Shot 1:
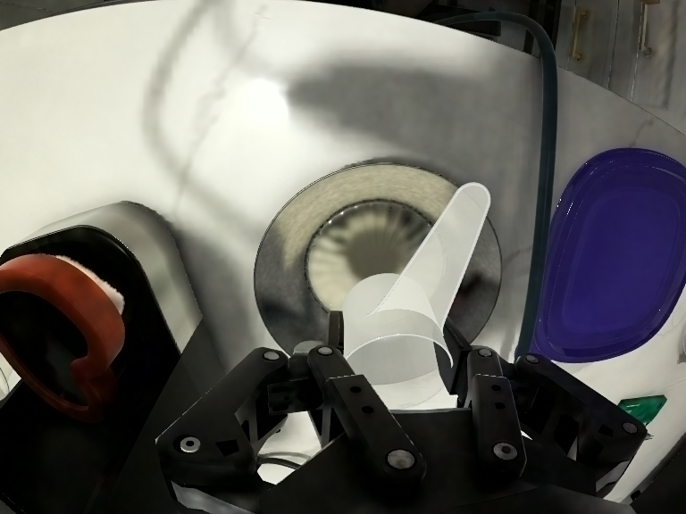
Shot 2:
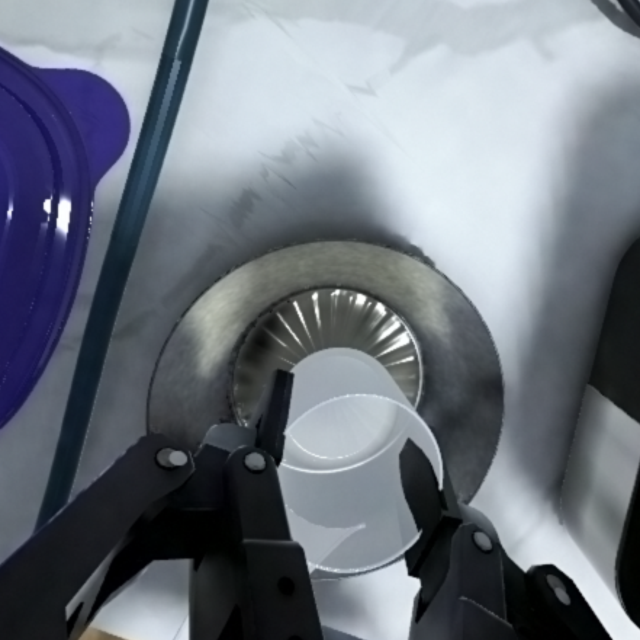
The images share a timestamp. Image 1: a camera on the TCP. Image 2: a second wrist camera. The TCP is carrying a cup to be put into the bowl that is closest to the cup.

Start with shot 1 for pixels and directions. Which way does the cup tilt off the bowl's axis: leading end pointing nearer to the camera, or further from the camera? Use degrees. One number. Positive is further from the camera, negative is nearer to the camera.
-5
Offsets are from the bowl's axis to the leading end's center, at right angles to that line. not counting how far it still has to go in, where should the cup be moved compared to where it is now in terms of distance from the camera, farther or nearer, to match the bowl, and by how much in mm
nearer, 6 mm
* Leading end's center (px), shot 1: [384, 307]
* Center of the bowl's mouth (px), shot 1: [381, 292]
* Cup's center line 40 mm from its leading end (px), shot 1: [394, 363]
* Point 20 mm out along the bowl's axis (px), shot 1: [386, 313]
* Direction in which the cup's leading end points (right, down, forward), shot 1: [-0.01, -0.49, 0.87]
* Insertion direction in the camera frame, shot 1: [-0.01, -0.41, 0.91]
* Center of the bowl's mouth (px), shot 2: [333, 415]
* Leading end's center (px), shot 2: [336, 406]
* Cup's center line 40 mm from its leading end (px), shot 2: [351, 466]
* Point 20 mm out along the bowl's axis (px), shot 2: [337, 447]
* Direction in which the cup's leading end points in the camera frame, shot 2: [-0.15, -0.03, 0.99]
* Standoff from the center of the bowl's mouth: 4 mm
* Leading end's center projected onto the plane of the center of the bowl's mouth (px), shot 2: [335, 399]
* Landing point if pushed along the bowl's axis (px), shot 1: [383, 302]
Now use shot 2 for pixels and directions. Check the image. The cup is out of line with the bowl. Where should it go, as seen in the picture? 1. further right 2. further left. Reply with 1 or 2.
2
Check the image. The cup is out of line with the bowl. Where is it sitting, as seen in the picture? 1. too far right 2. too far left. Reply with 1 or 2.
1
